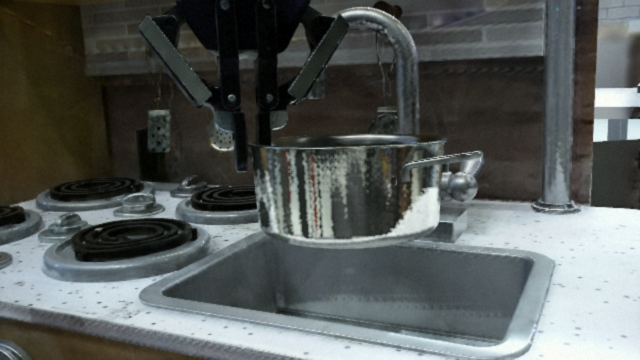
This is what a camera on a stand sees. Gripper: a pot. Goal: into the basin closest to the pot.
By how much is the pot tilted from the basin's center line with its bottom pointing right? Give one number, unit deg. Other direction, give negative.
-1

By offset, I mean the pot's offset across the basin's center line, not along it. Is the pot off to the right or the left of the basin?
It's off to the left.

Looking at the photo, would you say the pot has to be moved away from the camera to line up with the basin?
Yes

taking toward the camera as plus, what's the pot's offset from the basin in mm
+16.1 mm

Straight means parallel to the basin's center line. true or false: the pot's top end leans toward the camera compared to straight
false

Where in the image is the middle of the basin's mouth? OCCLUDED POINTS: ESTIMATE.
[354, 275]

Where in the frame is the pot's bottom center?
[348, 232]

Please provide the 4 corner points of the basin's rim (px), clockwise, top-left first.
[151, 295], [270, 232], [536, 256], [500, 349]

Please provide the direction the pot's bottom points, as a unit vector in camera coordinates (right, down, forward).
[0.03, 0.99, 0.12]

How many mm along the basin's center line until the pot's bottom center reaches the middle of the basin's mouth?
35.8 mm

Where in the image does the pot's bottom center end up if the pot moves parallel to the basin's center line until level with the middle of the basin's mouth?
[350, 283]

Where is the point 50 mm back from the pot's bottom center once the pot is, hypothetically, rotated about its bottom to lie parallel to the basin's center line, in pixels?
[346, 158]

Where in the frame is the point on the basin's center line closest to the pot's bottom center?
[352, 225]

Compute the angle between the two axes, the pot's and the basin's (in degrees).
4°
